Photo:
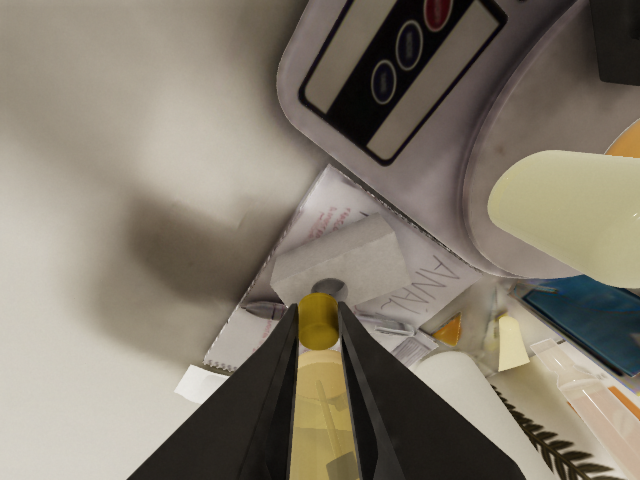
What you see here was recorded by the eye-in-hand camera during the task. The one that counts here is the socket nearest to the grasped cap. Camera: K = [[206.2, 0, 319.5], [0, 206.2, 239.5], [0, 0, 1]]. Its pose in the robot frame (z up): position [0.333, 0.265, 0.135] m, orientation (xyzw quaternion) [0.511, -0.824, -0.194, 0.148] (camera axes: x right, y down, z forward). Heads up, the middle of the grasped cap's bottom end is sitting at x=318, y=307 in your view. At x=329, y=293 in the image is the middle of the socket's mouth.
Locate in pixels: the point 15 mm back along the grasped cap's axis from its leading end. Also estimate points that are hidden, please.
x=318, y=331
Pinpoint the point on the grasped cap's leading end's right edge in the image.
x=338, y=306
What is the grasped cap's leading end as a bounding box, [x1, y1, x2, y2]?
[298, 292, 338, 321]
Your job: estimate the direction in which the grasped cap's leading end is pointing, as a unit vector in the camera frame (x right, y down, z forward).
[-0.03, -0.46, 0.89]
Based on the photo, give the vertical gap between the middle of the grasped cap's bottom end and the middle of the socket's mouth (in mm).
13 mm
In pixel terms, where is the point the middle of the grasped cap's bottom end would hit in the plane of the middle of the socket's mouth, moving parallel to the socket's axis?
x=317, y=290
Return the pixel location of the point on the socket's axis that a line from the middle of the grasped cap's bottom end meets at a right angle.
x=331, y=309
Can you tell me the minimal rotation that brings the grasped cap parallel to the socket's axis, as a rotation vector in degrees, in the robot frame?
[1, -1, 0]
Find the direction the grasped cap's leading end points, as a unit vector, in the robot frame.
[-0.02, -0.01, -1.00]
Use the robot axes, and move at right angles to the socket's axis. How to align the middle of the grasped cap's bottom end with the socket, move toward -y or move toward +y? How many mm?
-y, 6 mm
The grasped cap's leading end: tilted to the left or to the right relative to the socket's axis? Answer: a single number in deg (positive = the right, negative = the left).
1
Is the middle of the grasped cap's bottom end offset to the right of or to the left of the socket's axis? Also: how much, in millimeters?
left, 7 mm
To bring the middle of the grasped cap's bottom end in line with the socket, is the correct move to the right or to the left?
right
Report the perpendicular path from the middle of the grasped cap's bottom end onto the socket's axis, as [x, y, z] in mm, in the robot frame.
[-5.1, -5.8, 0.0]
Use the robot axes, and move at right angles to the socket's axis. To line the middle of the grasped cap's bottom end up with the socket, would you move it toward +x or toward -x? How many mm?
-x, 5 mm
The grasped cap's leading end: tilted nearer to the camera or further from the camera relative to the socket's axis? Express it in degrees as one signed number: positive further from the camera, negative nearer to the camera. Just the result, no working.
1
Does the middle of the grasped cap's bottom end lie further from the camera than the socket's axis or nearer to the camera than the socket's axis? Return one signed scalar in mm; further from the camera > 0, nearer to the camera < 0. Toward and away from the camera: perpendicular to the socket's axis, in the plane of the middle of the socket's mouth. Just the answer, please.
-3
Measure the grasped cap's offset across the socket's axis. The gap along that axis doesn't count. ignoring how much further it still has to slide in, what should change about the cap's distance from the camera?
make it farther
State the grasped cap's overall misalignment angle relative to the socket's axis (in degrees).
1°
